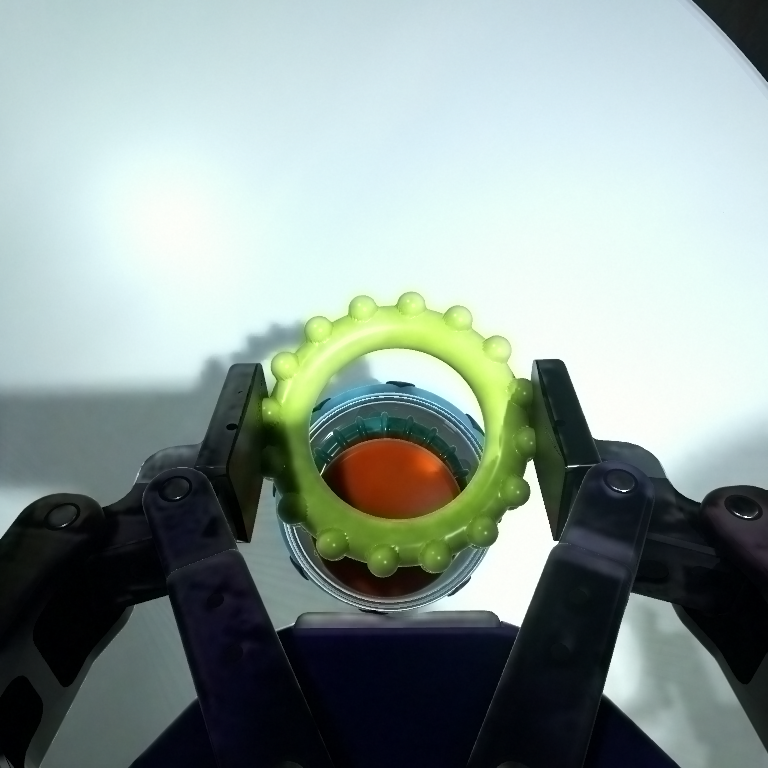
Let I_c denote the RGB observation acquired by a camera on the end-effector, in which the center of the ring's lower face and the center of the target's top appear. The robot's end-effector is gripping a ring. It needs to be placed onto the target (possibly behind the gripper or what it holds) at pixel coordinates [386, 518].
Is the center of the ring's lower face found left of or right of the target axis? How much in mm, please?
Right, 2.6 mm
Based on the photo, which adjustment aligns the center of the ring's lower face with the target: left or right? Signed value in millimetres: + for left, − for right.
2.6
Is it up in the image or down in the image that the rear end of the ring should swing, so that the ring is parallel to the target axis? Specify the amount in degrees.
Down, 7°
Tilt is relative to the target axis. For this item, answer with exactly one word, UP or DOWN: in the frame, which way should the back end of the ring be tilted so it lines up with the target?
DOWN
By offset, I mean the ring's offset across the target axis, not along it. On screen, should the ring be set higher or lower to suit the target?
lower
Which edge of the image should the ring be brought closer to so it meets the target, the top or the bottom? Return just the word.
bottom
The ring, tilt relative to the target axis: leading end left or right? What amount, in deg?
0°
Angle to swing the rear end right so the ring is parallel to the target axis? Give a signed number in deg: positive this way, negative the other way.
0
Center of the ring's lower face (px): (396, 436)
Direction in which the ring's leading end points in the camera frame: [0.01, 0.24, 0.97]
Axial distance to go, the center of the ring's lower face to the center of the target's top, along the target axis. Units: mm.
Unclear when looking along the axis: probably 0 to 14 mm. A look from the side would settle it.
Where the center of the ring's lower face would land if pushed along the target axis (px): (396, 437)
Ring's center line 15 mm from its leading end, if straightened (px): (397, 433)
